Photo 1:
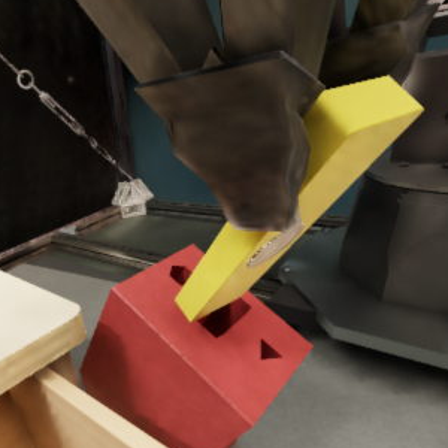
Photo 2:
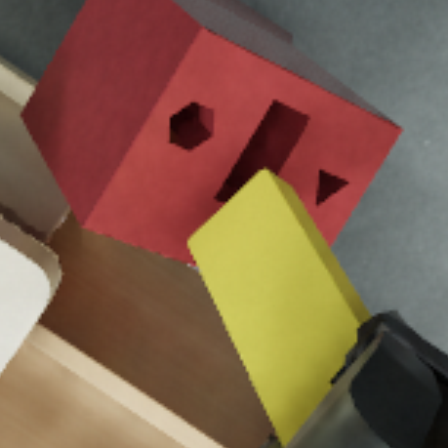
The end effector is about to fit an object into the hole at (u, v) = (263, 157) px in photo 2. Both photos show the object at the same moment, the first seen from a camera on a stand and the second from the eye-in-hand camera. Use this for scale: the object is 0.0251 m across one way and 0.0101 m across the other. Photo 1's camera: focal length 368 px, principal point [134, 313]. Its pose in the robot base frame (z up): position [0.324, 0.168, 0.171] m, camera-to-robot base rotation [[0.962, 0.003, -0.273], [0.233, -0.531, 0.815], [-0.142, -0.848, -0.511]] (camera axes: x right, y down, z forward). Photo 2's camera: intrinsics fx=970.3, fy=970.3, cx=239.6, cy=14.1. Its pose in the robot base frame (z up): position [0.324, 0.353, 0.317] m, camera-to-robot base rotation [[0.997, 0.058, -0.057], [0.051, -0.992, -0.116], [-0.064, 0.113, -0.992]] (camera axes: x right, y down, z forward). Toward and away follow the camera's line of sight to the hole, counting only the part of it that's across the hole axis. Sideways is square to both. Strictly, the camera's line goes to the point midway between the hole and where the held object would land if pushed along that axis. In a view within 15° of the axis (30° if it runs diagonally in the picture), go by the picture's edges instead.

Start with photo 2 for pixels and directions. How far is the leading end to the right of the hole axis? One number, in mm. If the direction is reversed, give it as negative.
-12.6
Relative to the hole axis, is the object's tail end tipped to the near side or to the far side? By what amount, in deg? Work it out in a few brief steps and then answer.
If it were straight, the object would be seen about 40° from end-on
It's seen about 50° from end-on
Its tail end leans 50 - 40 = 10° to the far side, so its leading end points to the near side
So: Far side, 10°
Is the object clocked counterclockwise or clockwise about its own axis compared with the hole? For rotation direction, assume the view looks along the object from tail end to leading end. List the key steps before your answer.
Across its leading end, its midline runs from [198, 247] to [277, 173]
Matched to the hole, that would run from [205, 249] to [271, 170]
So it's rolled about 10° clockwise
So: Clockwise
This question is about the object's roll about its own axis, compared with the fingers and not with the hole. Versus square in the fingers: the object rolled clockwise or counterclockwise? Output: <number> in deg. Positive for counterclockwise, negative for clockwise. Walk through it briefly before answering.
Across its leading end, its midline runs from [198, 247] to [277, 173]
Square in the fingers, that would run from [205, 249] to [270, 170]
So it's rolled about 11° clockwise
So: -11
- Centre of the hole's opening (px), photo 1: [223, 311]
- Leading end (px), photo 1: [208, 299]
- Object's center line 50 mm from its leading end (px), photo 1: [291, 199]
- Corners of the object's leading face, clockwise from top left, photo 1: [173, 301], [225, 276], [241, 296], [188, 324]
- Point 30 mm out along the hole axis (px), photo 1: [267, 256]
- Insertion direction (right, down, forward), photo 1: [-0.30, 0.61, 0.73]
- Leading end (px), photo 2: [237, 210]
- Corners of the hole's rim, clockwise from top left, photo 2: [274, 98], [312, 117], [253, 214], [213, 199]
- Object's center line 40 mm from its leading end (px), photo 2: [314, 352]
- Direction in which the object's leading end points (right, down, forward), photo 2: [-0.38, -0.53, 0.76]
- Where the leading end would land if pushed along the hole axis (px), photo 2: [221, 191]
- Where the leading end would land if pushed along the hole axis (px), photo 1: [197, 314]
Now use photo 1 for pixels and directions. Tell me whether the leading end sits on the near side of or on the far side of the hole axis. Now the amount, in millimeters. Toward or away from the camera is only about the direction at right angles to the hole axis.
Near side, 10.3 mm
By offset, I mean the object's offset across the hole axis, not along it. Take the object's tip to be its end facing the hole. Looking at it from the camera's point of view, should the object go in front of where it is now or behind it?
behind
